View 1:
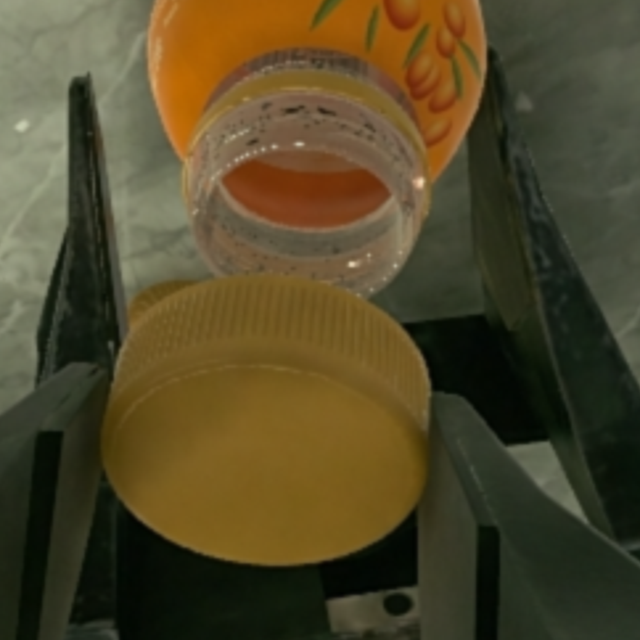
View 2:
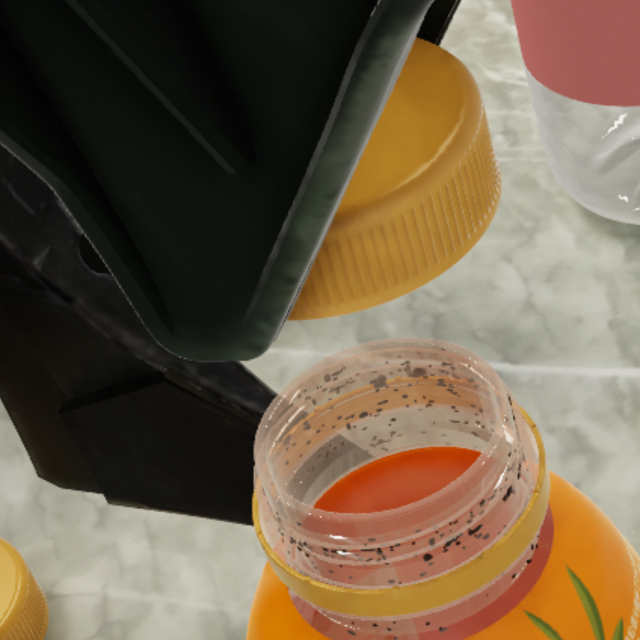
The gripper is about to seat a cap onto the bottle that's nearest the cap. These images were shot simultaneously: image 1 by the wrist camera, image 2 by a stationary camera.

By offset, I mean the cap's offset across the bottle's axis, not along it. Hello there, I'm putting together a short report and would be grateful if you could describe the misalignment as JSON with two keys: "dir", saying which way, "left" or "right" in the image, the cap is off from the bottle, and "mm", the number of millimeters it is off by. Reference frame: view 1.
{"dir": "left", "mm": 2.2}
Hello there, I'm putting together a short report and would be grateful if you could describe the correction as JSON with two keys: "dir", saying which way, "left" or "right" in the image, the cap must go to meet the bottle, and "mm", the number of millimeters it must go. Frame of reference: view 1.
{"dir": "right", "mm": 2.2}
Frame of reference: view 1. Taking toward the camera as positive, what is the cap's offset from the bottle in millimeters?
1.9 mm
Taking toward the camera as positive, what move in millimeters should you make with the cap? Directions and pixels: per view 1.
-1.9 mm
